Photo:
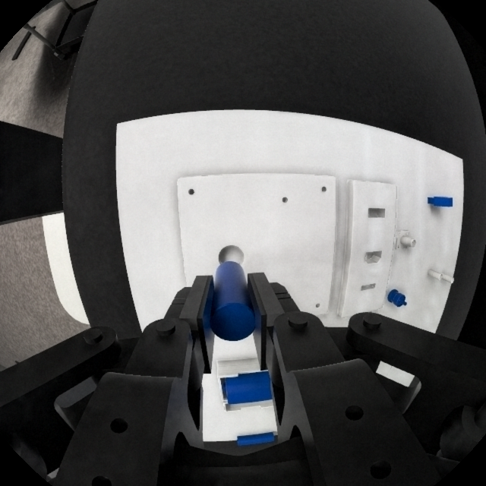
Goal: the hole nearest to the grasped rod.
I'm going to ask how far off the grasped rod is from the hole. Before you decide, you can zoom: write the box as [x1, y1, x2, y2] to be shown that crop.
[160, 220, 310, 370]
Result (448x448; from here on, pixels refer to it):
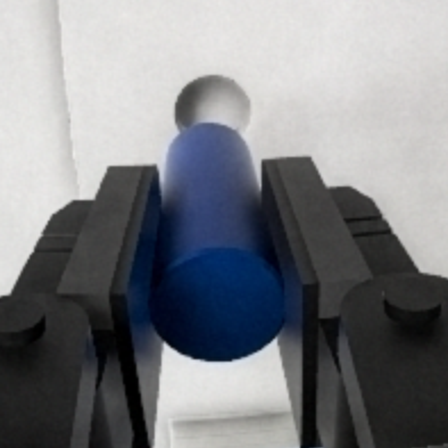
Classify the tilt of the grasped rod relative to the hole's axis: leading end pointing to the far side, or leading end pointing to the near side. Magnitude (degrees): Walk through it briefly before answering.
If it were straight, the grasped rod would be seen about 21° from end-on
It's seen about 20° from end-on
Its tail end leans 21 - 20 = 1° to the near side, so its leading end points to the far side
Final answer: far side, 1°
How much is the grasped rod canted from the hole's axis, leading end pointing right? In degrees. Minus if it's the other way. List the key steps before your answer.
Leading end at (208, 163)
30 mm back along its center line: (213, 236)
If it were straight, that would be at (218, 239)
The difference has a component of 4.3 px left
At about 7.08 px/mm, that's 4.3 / 7.08 = 0.6 mm
Its tail end leans asin(0.6 / 30) = 1° that way, so its leading end points right
Final answer: 1
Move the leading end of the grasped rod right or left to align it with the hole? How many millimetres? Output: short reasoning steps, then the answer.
Leading end at (208, 163), hole at (213, 113)
Gap along the axis ≈ 26.7 mm
Pushed straight in, it lands at (203, 120)
Its miss has a component of 10.7 px left
Scale that way ≈ 4.45 px/mm
Offset = 10.7 / 4.45 = 2.4 mm
Final answer: right, 2.4 mm
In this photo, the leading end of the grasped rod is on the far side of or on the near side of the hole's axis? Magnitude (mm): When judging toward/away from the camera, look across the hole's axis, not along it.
far side, 1.5 mm
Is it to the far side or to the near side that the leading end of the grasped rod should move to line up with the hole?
near side
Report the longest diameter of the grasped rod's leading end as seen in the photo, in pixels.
87 px
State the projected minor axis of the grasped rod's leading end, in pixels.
81 px
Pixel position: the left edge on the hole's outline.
(174, 118)
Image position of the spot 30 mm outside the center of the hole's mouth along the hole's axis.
(221, 160)
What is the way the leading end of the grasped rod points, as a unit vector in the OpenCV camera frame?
[-0.08, -0.20, 0.98]
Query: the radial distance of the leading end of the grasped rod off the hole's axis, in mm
2.8 mm
